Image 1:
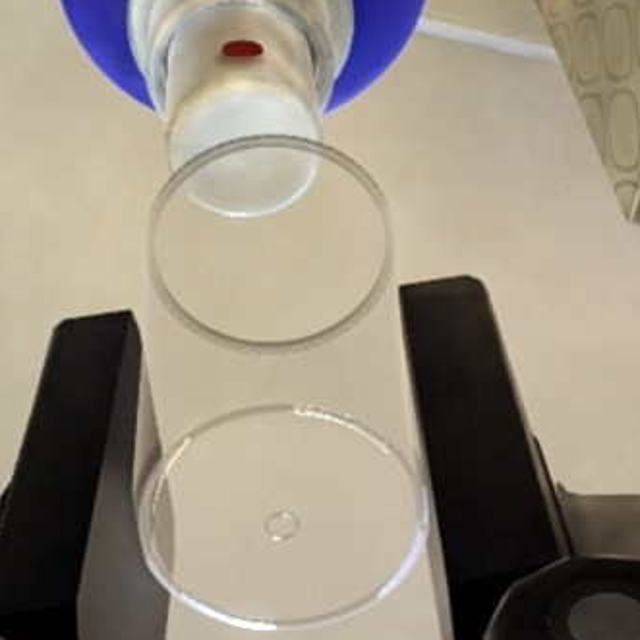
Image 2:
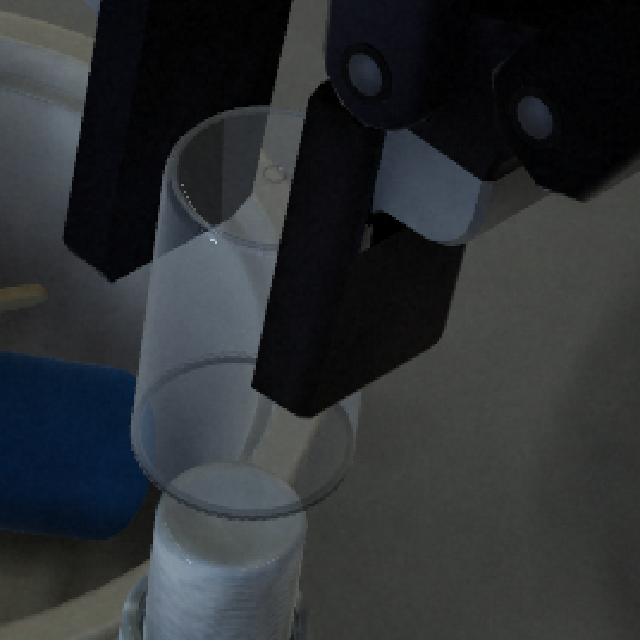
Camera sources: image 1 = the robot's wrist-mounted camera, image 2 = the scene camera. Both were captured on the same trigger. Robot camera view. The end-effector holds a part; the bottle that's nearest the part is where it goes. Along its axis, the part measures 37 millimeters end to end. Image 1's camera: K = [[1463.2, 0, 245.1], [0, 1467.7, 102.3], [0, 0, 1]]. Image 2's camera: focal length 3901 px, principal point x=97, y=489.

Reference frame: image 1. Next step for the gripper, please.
Move the part 2.5 mm left and 1.9 mm towards the camera. Then guide it straight on.
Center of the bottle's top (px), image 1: x=243, y=151
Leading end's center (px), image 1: x=270, y=245
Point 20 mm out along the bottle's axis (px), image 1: x=242, y=257
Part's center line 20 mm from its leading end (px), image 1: x=275, y=377
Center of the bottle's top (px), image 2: x=232, y=512
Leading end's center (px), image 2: x=242, y=437
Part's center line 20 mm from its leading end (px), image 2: x=259, y=299
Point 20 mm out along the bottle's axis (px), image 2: x=246, y=380
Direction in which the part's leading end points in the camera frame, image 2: [-0.06, 0.67, 0.74]
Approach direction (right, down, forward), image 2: [-0.05, 0.68, 0.73]
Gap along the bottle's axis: 14.8 mm
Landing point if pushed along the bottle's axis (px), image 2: x=232, y=534
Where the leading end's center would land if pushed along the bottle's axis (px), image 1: x=268, y=168
